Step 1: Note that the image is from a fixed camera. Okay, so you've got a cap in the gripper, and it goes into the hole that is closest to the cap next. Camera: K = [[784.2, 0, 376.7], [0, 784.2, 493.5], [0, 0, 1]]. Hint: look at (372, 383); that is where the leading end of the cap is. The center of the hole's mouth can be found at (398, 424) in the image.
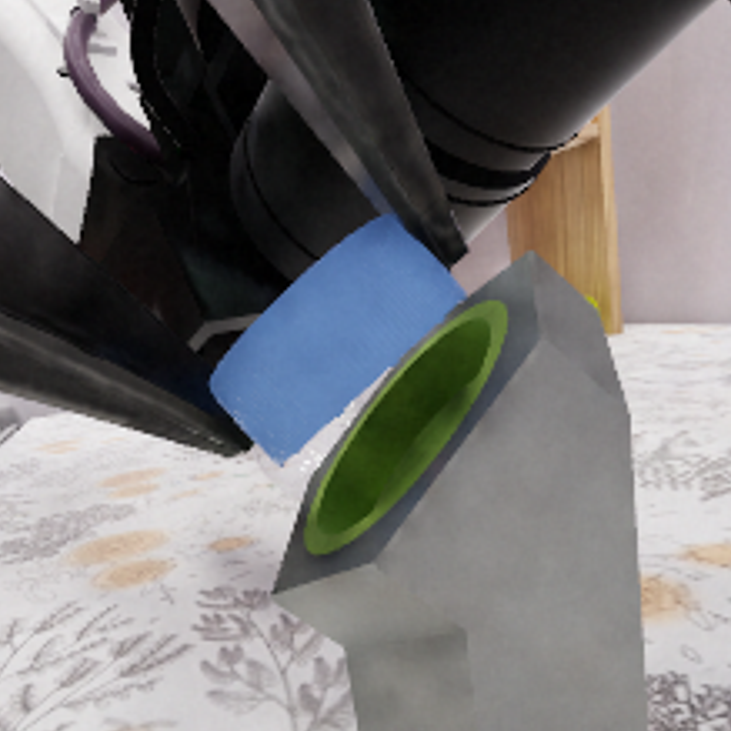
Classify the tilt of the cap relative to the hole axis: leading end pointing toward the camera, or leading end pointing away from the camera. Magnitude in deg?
Toward, 10.7°
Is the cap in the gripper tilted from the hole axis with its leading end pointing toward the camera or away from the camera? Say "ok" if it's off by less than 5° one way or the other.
Toward
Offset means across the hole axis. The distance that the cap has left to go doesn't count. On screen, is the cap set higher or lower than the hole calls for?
higher
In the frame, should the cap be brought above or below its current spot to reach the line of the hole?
Below
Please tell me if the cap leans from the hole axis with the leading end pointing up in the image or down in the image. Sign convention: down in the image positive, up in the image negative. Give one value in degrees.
9.9
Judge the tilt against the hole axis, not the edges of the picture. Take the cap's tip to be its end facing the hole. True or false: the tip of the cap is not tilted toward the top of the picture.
True
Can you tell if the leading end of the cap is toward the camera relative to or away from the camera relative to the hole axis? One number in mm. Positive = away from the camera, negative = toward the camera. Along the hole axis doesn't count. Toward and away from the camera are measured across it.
-1.0
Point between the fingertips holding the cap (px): (361, 375)
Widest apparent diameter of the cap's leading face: 256 px
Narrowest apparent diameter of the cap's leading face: 6 px
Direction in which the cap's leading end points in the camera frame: [0.67, 0.73, 0.12]
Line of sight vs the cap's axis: 89.1°
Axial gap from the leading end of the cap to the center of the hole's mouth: 6.3 mm
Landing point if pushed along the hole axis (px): (410, 412)
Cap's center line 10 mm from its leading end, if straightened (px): (311, 334)
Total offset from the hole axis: 2.4 mm
